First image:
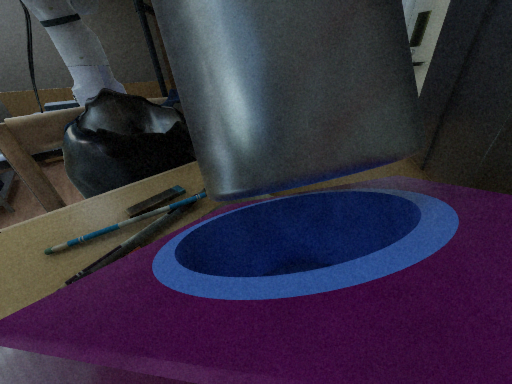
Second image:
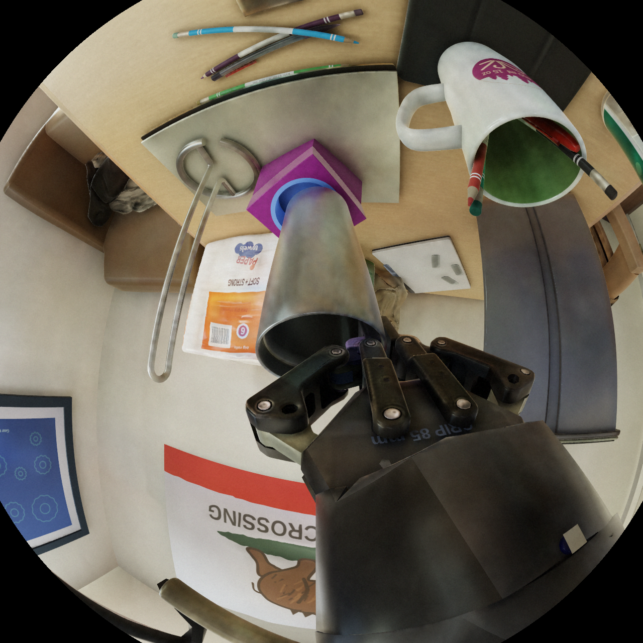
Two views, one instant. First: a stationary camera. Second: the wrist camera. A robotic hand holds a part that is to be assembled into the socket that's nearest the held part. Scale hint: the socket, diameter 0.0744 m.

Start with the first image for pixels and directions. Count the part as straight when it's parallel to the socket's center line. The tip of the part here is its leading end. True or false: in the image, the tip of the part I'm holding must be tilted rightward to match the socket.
False

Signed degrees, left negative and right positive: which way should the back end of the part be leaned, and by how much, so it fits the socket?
+2°

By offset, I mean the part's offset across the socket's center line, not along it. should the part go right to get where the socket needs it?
no

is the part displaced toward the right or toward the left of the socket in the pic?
toward the right

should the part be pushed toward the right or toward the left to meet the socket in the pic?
toward the left

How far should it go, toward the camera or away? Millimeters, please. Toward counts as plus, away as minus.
+9 mm
